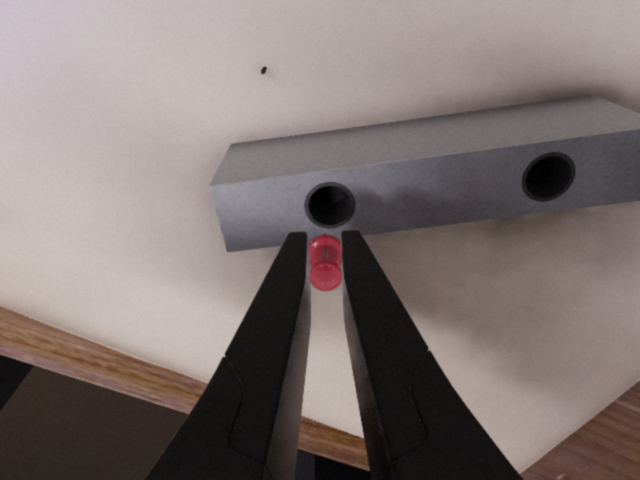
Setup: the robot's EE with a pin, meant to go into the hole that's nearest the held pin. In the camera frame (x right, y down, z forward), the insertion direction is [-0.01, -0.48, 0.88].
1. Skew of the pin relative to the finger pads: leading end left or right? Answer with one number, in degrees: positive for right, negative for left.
0
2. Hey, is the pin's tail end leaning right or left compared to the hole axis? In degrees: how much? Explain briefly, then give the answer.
Leading end at [324, 232]
20 mm back along its center line: [325, 268]
If it were straight, that would be at [326, 275]
The difference has a component of 0.5 px left
At about 4.55 px/mm, that's 0.5 / 4.55 = 0.1 mm
Its tail end leans asin(0.1 / 20) = 0° that way
=> 0 degrees
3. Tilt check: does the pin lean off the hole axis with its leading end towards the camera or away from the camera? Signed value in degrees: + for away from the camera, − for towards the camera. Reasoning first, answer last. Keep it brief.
If it were straight, the pin would be seen about 28° from end-on
It's seen about 23° from end-on
Its tail end leans 28 - 23 = 5° towards the camera, so its leading end points away from the camera
=> 5
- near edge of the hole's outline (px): [328, 185]
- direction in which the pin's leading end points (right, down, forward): [0.00, -0.40, 0.92]
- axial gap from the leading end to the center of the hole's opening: 14.7 mm
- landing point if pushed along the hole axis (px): [323, 208]
